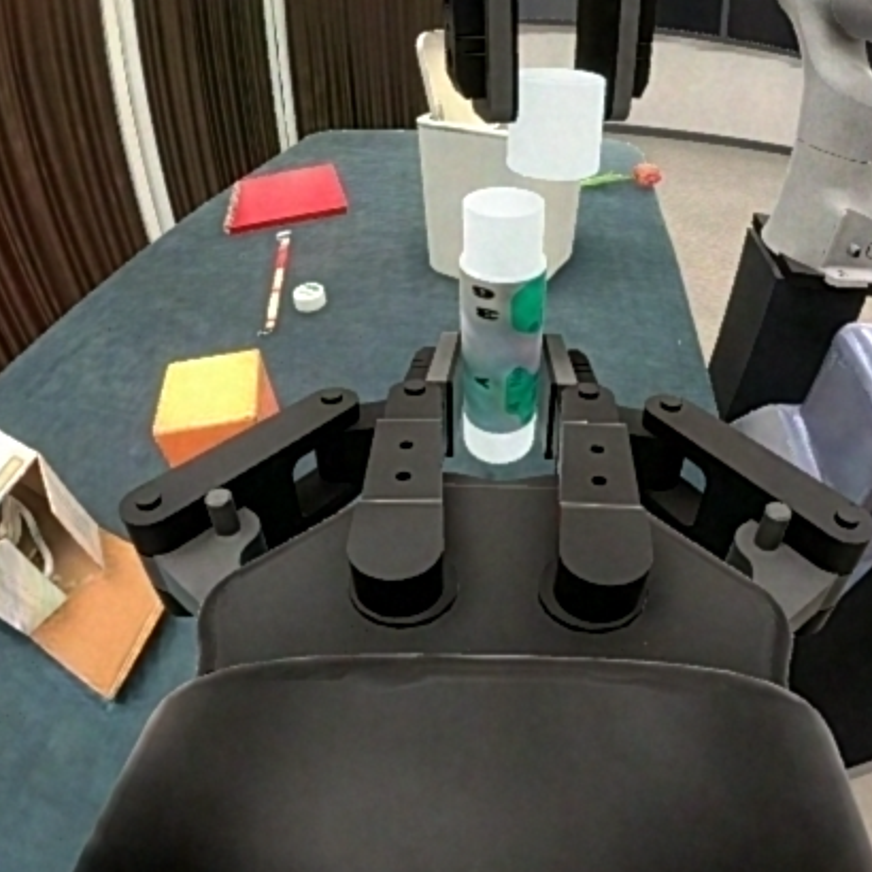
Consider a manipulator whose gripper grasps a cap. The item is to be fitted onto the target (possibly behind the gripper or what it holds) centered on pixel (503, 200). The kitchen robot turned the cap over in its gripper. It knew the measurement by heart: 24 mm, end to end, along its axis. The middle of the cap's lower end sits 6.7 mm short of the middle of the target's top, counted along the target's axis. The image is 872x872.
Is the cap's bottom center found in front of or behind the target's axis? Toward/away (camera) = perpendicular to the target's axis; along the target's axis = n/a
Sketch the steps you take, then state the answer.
Bottom at (552, 165), target at (503, 200)
Gap along the axis ≈ 6.7 mm
Pushed straight on, it lands at (551, 189)
Its miss has a component of 13.0 px away from the viewer
Scale that way ≈ 1.42 px/mm
Offset = 13.0 / 1.42 = 9.2 mm
Answer: Behind
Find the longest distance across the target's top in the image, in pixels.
82 px
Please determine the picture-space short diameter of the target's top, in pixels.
31 px
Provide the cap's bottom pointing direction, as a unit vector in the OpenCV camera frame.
[0.02, 0.83, 0.56]
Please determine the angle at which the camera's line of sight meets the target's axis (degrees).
68°
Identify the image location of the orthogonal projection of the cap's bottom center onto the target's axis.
(504, 175)
